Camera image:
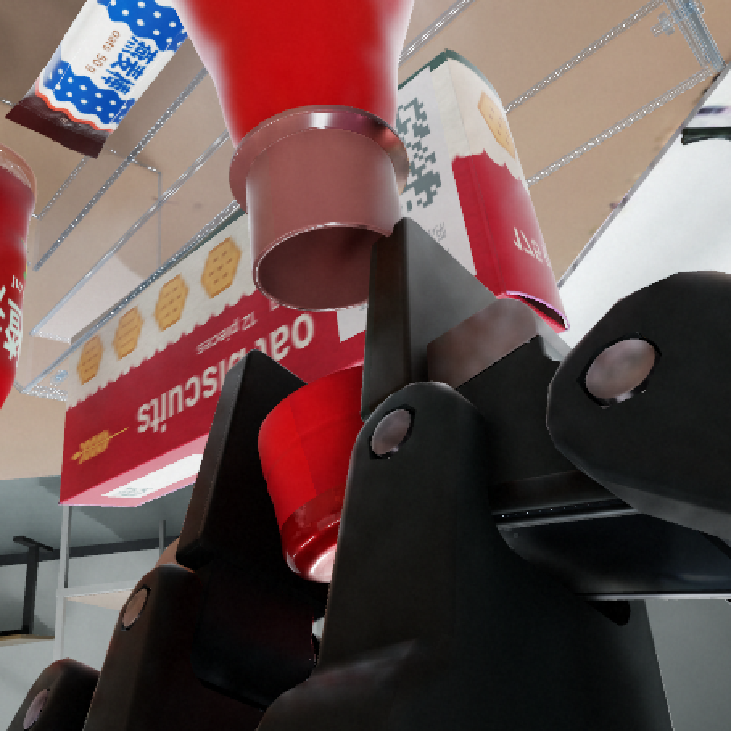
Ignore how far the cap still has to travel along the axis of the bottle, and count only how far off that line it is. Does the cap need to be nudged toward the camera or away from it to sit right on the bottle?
Toward it

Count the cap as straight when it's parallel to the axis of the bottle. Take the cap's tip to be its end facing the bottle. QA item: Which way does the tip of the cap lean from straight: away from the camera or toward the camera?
The tip leans 7.1° away from the camera.

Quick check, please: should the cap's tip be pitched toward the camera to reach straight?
Yes

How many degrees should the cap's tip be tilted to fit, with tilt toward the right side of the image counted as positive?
9.5°
